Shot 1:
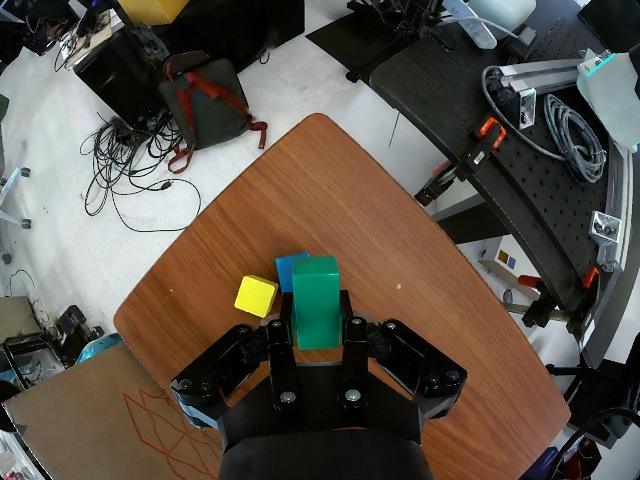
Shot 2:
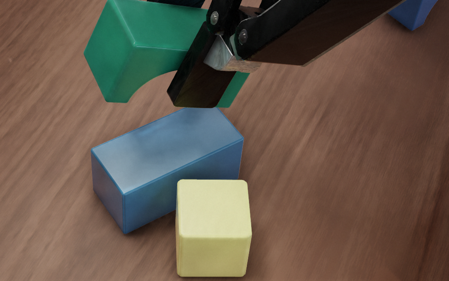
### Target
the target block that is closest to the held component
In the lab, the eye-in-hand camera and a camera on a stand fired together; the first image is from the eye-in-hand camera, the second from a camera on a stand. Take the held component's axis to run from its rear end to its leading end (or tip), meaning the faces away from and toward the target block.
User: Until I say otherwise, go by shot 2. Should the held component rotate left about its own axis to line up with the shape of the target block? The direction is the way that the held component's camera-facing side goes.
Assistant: no

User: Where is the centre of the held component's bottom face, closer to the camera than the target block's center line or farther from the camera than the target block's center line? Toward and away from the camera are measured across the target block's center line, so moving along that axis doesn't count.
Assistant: farther

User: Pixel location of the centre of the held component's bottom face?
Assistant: (157,82)

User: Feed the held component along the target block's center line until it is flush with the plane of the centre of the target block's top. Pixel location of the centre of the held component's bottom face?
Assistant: (156,120)

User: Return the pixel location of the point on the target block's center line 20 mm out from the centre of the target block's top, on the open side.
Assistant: (169,111)

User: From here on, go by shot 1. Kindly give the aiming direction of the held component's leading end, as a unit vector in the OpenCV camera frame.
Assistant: [-0.03, -0.32, 0.95]

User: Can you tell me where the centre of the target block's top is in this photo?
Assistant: (299,290)

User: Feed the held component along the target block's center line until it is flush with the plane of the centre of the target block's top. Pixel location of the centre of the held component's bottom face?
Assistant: (315,290)

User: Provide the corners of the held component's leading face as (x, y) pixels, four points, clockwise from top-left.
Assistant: (294,256), (335,254), (335,324), (299,325)

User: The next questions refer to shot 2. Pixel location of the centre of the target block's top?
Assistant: (168,143)

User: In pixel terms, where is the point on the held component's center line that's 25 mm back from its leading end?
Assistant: (182,36)

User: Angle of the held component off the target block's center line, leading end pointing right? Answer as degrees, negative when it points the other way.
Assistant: -22

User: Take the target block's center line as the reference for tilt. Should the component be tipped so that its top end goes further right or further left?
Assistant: left

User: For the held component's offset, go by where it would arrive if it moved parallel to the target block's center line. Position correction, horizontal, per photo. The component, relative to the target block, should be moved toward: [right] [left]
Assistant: Right

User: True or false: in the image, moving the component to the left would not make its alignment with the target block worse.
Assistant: False

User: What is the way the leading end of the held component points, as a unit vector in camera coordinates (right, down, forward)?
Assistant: [-0.44, 0.69, 0.57]

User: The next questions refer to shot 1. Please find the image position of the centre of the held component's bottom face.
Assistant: (316,293)

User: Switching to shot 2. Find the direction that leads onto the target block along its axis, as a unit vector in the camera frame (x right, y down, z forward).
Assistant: [-0.07, 0.64, 0.76]

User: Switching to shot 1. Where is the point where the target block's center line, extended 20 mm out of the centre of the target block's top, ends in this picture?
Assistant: (297,293)

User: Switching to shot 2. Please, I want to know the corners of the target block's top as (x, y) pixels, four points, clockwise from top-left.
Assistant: (88,148), (209,95), (246,138), (123,196)

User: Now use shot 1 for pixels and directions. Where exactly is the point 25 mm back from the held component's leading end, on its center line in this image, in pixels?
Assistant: (316,311)

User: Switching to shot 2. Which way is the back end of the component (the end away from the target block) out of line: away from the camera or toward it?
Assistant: Away from the camera
